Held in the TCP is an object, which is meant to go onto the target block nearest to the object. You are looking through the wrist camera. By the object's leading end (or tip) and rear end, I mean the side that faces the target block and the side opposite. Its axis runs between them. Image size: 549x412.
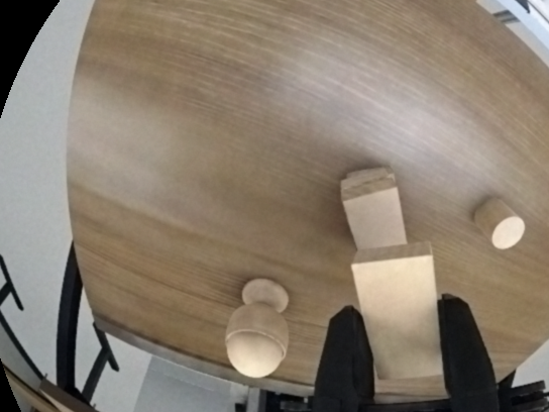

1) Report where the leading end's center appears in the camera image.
(403, 308)
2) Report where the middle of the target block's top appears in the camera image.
(380, 240)
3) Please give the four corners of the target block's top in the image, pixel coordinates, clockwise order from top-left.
(341, 200), (397, 187), (412, 272), (366, 283)
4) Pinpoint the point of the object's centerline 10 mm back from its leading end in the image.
(402, 321)
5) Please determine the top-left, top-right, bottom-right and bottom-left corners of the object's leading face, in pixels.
(357, 249), (429, 240), (440, 354), (381, 359)
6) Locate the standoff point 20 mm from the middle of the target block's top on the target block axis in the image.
(386, 261)
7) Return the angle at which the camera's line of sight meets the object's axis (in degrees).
33 degrees
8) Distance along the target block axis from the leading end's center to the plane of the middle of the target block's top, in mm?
48.9 mm
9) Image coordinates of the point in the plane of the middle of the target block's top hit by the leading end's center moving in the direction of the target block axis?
(384, 246)
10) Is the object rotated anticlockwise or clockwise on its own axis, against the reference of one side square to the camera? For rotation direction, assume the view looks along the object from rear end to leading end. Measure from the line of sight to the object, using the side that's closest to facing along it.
Anticlockwise
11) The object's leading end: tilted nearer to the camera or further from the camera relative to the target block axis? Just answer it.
Further
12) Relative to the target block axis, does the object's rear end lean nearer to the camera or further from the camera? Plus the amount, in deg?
Nearer, 18 degrees
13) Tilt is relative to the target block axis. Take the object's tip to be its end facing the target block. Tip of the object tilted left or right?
Right
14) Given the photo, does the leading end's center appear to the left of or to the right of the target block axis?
Right
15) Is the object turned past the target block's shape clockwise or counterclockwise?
clockwise
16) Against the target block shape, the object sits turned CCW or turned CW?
CW
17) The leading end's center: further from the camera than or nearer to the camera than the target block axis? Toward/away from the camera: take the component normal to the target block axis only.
Further
